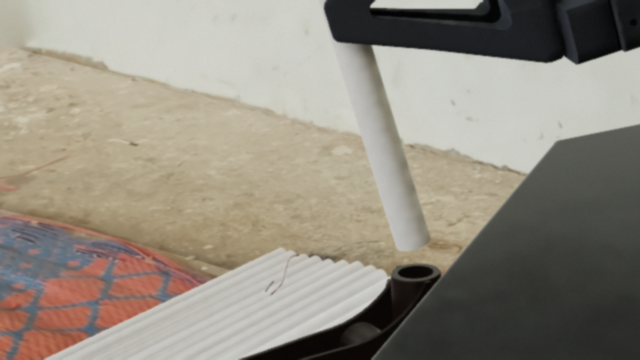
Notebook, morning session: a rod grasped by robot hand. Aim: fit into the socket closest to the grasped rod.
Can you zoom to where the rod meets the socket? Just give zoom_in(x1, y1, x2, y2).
zoom_in(310, 100, 520, 310)
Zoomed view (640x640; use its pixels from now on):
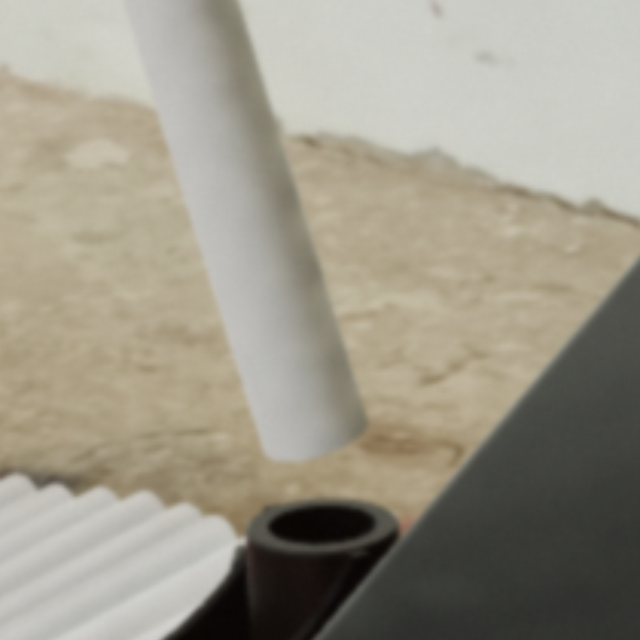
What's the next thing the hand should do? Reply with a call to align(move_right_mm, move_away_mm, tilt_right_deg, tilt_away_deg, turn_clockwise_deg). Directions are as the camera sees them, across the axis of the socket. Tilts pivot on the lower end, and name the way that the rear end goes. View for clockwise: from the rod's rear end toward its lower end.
align(0.1, 3.2, 13, 2, 0)
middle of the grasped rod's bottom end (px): [316, 436]
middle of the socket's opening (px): [322, 525]
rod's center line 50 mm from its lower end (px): [200, 64]
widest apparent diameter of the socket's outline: 108 px
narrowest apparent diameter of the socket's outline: 40 px
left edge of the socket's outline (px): [267, 529]
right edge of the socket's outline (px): [377, 522]
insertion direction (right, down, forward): [0.08, 0.95, 0.29]
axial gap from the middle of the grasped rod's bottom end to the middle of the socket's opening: 13 mm
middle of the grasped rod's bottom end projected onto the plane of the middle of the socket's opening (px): [322, 535]
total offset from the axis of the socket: 3 mm
